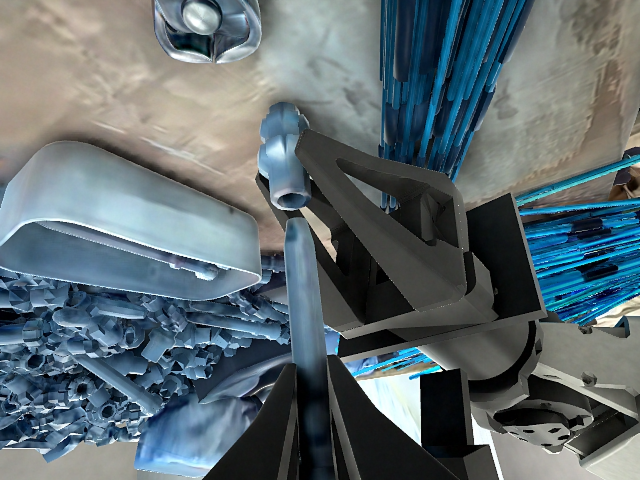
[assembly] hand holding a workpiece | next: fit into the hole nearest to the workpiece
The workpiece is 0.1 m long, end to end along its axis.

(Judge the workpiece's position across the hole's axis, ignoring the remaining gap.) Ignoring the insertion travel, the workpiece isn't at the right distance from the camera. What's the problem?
It's too close to the camera.
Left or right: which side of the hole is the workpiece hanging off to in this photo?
right
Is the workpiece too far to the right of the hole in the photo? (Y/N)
Y
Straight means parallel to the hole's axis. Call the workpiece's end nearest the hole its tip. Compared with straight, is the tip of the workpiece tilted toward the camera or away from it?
The tip is tilted 8° toward the camera.
